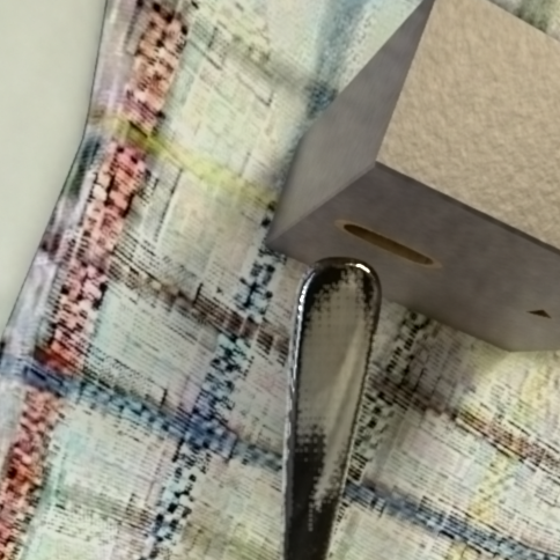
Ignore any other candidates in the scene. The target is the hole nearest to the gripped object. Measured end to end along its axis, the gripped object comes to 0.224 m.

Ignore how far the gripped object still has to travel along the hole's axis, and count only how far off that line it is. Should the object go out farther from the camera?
No
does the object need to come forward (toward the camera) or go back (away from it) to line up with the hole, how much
forward, 2.2 mm
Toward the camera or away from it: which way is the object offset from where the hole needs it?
Away
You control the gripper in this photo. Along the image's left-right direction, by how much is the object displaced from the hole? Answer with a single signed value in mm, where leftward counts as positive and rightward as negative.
+7.6 mm
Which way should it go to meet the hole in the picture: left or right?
Right
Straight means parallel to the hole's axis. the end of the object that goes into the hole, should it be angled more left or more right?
right
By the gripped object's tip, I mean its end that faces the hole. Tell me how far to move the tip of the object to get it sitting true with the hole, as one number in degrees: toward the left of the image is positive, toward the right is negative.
-14°
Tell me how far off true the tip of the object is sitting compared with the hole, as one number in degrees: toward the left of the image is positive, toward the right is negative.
14°
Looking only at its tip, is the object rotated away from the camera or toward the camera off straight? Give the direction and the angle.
Toward the camera, 10°
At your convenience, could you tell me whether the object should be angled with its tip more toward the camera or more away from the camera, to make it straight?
Away
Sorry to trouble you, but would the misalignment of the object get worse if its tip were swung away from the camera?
No
